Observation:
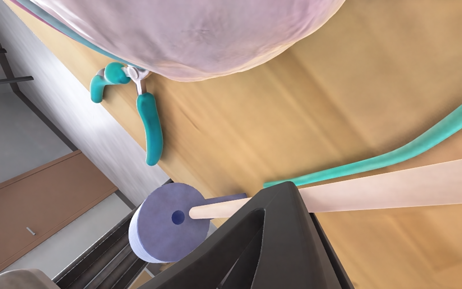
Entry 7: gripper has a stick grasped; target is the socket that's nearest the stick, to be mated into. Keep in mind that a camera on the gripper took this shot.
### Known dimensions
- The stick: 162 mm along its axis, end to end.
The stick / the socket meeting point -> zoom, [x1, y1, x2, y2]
[140, 170, 240, 270]
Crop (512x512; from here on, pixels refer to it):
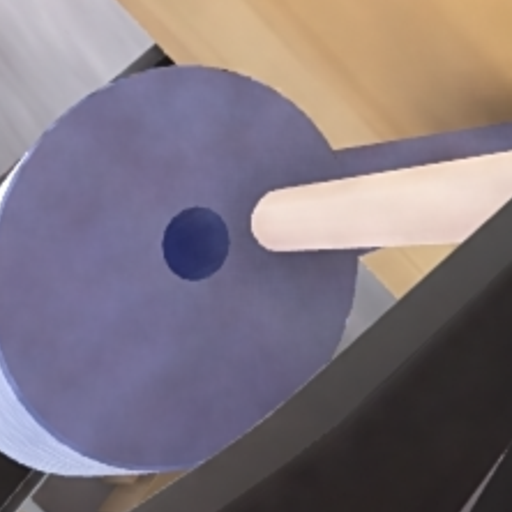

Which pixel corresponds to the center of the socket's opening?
(196, 243)

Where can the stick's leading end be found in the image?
(268, 221)

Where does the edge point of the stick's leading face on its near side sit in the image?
(248, 232)

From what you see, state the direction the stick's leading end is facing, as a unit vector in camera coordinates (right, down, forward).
[-0.60, 0.36, 0.71]

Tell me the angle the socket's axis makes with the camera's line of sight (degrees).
21 deg

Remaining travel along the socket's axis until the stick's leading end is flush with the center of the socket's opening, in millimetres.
10 mm

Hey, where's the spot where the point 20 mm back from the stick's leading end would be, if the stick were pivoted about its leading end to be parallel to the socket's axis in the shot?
(334, 185)

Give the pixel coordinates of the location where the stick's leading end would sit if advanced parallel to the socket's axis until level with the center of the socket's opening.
(241, 235)

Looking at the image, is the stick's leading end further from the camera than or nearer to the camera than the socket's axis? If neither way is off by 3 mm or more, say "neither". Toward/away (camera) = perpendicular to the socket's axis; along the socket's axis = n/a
Further

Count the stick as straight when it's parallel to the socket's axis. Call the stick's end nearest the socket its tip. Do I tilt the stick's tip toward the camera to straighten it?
Yes.

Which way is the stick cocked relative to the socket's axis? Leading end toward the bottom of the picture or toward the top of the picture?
Up
